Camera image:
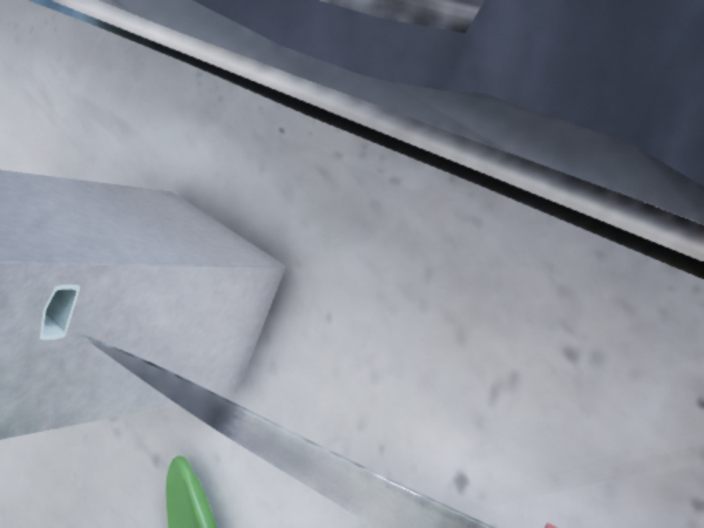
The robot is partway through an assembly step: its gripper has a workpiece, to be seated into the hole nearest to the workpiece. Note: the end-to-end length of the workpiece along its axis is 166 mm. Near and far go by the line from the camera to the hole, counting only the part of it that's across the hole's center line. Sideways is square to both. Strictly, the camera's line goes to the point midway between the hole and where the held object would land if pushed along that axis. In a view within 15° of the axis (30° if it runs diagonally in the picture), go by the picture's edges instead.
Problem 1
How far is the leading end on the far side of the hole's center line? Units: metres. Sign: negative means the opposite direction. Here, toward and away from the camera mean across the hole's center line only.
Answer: 0.000
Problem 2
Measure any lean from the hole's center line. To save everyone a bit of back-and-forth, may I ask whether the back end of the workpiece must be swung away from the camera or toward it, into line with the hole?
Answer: Toward
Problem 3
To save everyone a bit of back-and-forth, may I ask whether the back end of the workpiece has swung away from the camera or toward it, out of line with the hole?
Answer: Away
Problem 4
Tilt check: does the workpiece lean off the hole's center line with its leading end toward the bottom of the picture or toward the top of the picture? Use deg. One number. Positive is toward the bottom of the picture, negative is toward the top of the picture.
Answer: 12
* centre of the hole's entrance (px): x=57, y=312
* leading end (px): x=82, y=335
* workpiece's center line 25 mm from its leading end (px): x=206, y=404
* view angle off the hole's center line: 43 deg
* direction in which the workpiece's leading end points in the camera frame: [-0.88, -0.42, 0.22]
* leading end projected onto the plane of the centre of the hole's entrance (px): x=59, y=313
